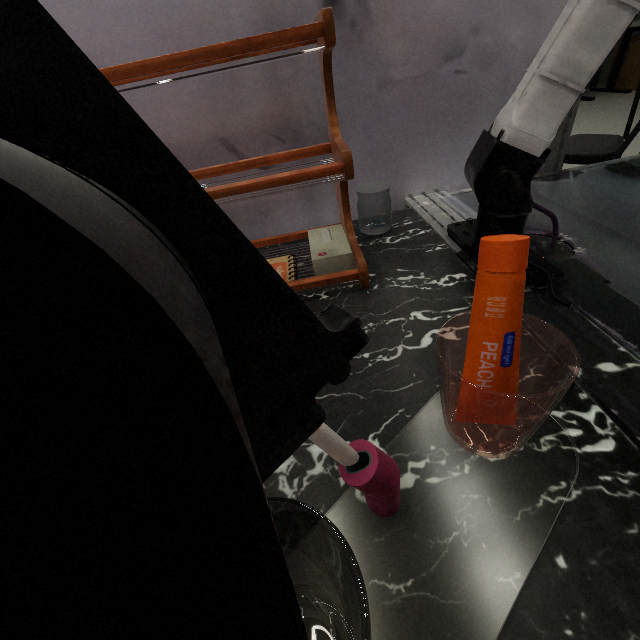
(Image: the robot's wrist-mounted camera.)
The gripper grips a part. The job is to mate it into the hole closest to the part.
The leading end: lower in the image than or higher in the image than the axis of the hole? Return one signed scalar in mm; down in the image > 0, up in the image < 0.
2
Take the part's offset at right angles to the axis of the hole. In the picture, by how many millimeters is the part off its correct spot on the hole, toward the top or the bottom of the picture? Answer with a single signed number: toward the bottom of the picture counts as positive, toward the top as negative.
+2 mm
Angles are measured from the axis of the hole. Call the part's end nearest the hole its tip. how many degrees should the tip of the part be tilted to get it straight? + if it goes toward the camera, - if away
-5.7°
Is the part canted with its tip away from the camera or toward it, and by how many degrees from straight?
Tip toward the camera, 5.7°
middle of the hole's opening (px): [357, 461]
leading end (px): [353, 462]
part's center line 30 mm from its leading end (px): [326, 439]
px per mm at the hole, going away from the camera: 1.4
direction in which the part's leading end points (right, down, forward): [0.58, 0.66, 0.47]
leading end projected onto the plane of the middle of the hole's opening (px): [355, 463]
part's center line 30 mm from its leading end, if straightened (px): [326, 446]
